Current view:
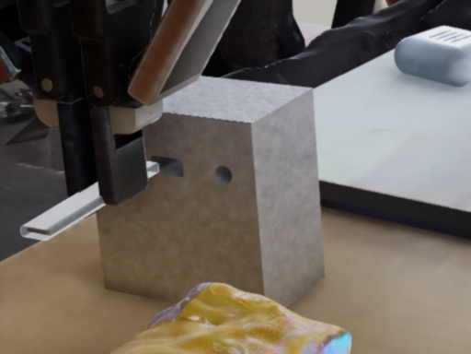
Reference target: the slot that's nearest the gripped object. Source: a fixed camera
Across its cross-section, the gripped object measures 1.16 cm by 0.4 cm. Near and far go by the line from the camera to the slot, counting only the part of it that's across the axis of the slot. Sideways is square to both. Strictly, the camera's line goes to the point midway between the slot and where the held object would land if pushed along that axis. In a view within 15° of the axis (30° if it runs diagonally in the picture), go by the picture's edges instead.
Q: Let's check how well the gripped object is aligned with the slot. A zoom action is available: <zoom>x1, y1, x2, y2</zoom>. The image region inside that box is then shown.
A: <zoom>60, 80, 230, 250</zoom>
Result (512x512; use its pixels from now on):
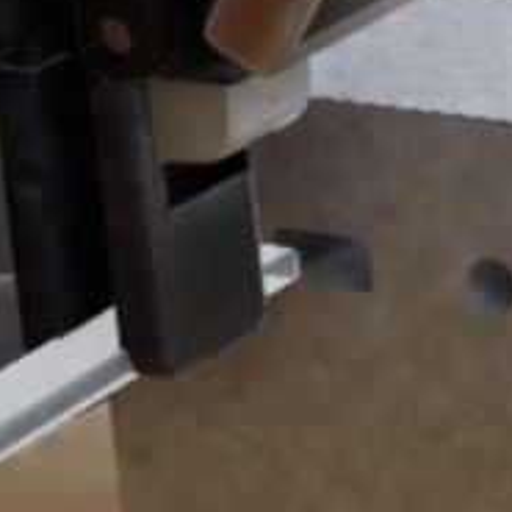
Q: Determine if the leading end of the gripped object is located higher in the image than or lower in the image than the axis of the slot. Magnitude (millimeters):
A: 4.2 mm higher
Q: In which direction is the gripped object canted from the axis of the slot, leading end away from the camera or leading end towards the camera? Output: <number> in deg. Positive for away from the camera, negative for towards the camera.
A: 0
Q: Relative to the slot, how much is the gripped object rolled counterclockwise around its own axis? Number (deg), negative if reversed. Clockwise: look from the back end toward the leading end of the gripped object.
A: -1
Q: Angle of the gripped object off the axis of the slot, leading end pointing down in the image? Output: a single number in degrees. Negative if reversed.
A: -1
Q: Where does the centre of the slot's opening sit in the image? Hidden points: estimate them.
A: (323, 260)
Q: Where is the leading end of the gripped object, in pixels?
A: (262, 256)
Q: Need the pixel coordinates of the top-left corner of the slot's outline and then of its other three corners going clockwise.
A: (273, 226), (368, 240), (373, 294), (278, 279)
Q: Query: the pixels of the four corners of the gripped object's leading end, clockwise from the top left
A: (222, 235), (298, 247), (301, 277), (226, 265)
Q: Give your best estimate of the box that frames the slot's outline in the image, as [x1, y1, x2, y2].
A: [273, 226, 373, 294]
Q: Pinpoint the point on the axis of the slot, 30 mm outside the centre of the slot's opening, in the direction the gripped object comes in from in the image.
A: (184, 340)
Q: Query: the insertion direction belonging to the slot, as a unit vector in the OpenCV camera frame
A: [0.53, -0.33, 0.78]
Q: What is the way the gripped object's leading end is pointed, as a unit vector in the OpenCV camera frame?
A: [0.52, -0.35, 0.78]
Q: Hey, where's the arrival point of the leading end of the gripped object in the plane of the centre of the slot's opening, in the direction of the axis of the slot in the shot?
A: (311, 228)
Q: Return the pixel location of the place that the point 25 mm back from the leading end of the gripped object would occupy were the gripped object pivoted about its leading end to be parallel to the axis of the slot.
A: (142, 324)
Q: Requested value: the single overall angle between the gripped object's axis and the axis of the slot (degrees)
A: 1
